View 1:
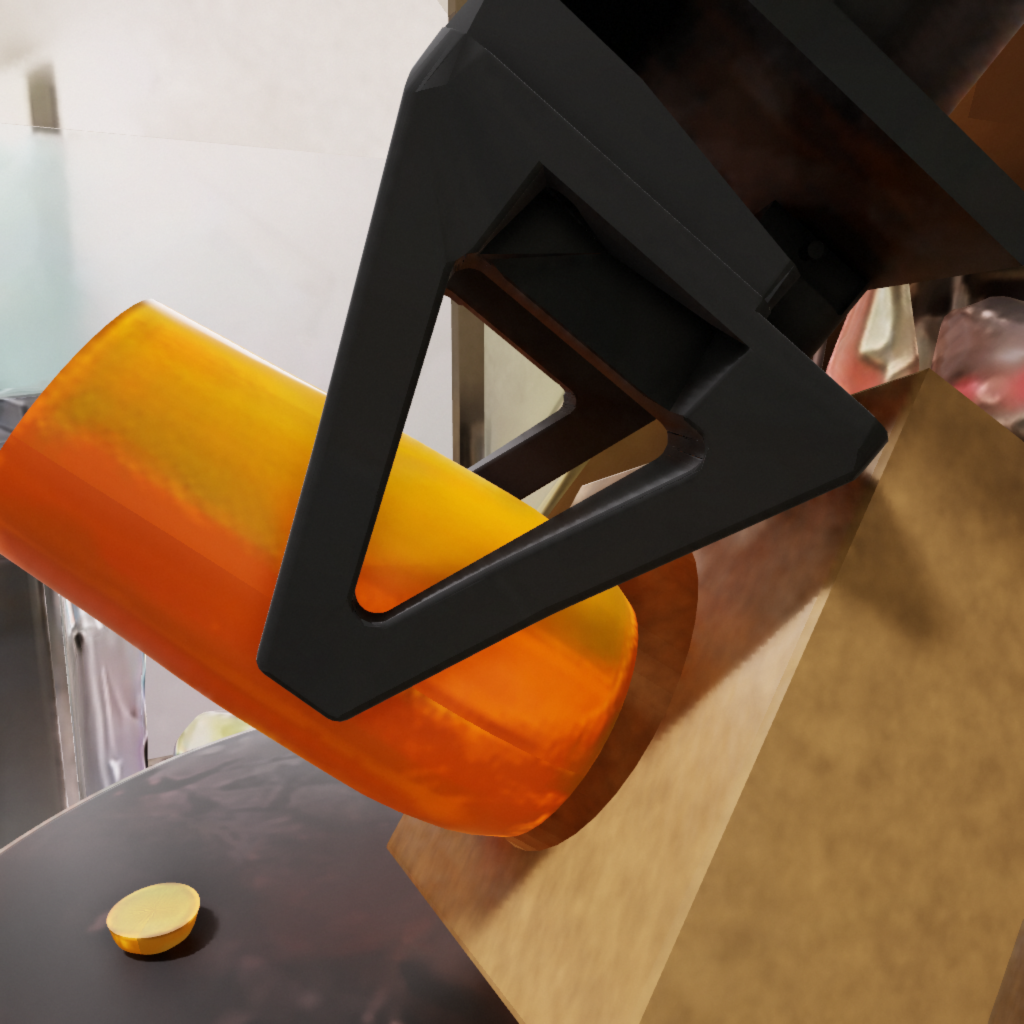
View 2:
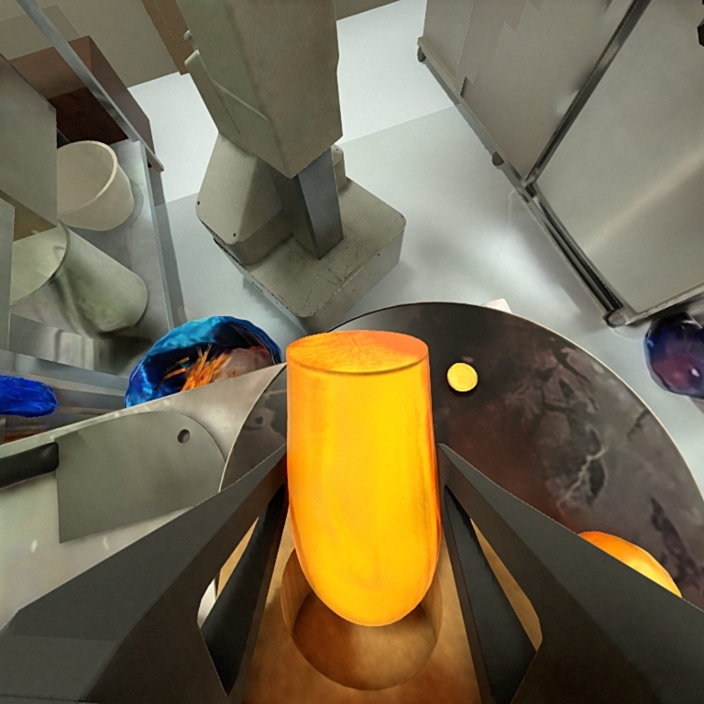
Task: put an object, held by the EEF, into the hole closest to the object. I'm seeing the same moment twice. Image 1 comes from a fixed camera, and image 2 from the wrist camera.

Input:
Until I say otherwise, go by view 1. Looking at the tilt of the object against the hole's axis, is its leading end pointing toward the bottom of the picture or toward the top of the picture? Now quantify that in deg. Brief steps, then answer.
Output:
Leading end at [559, 708]
50 mm back along its center line: [317, 561]
If it were straight, that would be at [315, 564]
The difference has a component of 3.6 px toward the top of the picture
At about 6.12 px/mm, that's 3.6 / 6.12 = 0.6 mm
Its tail end leans asin(0.6 / 50) = 1° that way, so its leading end points toward the bottom of the picture
Answer: Down, 1 deg

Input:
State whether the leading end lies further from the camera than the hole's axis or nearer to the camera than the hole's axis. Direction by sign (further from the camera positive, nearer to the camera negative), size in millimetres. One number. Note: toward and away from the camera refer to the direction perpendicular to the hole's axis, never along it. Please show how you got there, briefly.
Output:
View 1: leading end at [559, 708], hole at [590, 679]
View 2: leading end at [365, 558], hole at [358, 580]
Let g be the gap along the axis, d the offset away from view 1's camera, and s the offset downward in view 1
s ≈ 7.2 mm
In view 1 it looks 2.0 mm out along the axis: 0.92 g + 0.38 d - 0.01 s = 2.0
In view 2 it looks 3.5 mm across the axis (right is positive): 0.99 d - 0.14 s = 3.5
Solving: g = 0.4 mm, d = 4.6 mm
Answer: +4.6
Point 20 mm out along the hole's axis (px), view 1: [495, 621]
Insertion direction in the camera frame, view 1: [0.82, 0.53, 0.22]
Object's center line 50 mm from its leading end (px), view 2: [360, 460]
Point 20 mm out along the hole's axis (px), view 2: [356, 542]
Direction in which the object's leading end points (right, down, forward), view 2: [0.05, 0.95, 0.30]
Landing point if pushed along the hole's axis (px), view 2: [365, 559]
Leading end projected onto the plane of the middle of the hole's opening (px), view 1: [561, 709]

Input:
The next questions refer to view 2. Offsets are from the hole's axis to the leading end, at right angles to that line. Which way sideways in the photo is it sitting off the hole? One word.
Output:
right

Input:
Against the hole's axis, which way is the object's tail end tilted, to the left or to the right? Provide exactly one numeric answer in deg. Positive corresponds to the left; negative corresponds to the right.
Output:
0

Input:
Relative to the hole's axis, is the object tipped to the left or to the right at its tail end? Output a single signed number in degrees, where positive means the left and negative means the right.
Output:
0
